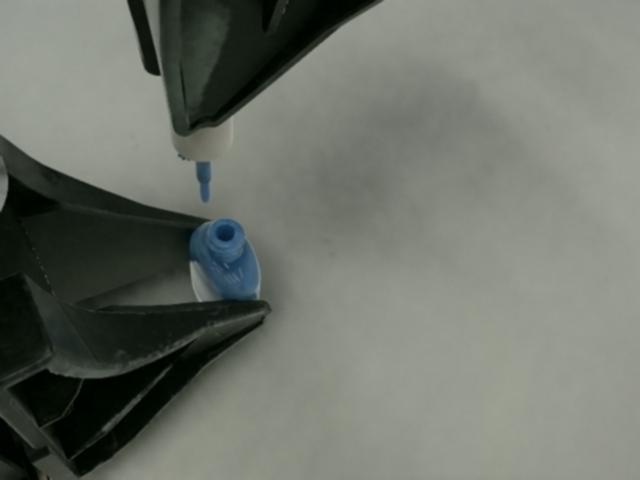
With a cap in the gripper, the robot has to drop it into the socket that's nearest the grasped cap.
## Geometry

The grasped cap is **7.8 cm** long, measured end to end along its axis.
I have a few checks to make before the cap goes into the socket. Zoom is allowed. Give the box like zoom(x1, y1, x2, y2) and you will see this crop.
zoom(120, 150, 250, 280)
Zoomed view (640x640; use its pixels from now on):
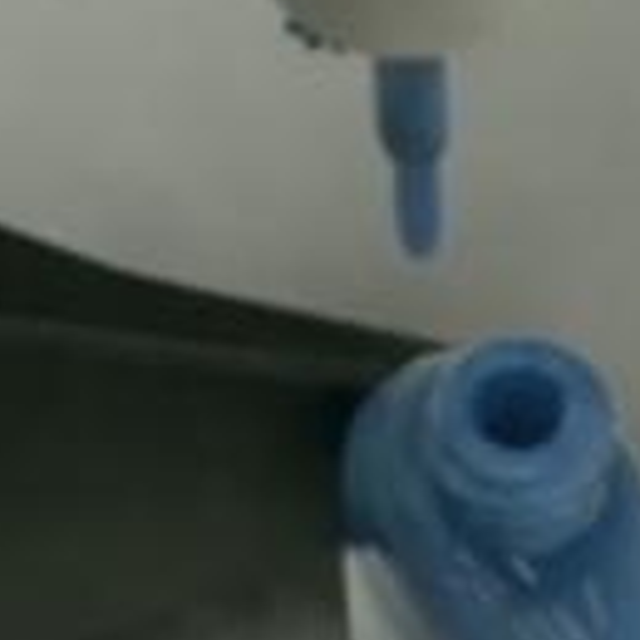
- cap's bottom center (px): (420, 253)
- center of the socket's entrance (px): (518, 406)
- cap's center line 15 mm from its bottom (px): (414, 126)
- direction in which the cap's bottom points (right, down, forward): [-0.13, 0.46, 0.88]
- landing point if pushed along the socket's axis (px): (423, 306)
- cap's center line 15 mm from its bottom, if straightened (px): (416, 125)

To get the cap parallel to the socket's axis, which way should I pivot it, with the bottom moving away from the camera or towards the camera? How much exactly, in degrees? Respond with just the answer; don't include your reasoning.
0.5 degrees towards

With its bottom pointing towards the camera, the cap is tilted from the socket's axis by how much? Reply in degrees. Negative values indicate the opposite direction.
-0.5

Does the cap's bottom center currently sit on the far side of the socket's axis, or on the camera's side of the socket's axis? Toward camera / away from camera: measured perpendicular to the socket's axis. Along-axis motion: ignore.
far side

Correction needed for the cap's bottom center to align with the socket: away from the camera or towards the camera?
towards
